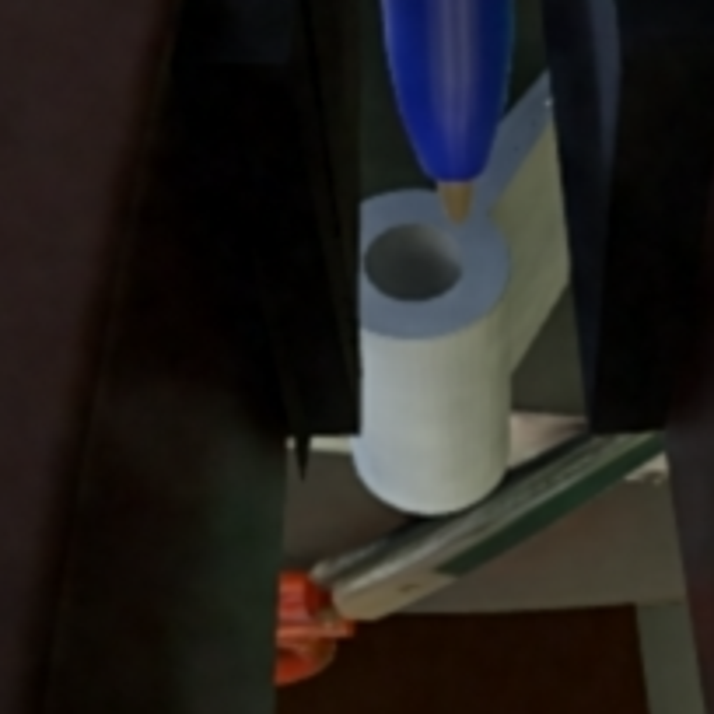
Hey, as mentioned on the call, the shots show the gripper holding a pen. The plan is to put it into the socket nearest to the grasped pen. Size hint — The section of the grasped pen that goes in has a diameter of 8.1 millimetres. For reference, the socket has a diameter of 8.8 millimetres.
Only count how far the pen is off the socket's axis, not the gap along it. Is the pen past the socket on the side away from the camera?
No
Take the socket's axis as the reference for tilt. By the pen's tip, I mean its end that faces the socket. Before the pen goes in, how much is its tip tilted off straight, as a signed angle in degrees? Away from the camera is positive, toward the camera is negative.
-3°
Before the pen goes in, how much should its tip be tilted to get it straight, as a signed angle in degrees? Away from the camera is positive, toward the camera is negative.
+3°
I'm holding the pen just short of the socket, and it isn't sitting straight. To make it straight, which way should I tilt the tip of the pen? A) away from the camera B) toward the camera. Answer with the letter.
A
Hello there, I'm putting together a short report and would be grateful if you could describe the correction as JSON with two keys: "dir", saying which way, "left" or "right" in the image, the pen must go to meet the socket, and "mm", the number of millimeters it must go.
{"dir": "left", "mm": 3.7}
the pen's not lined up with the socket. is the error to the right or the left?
to the right
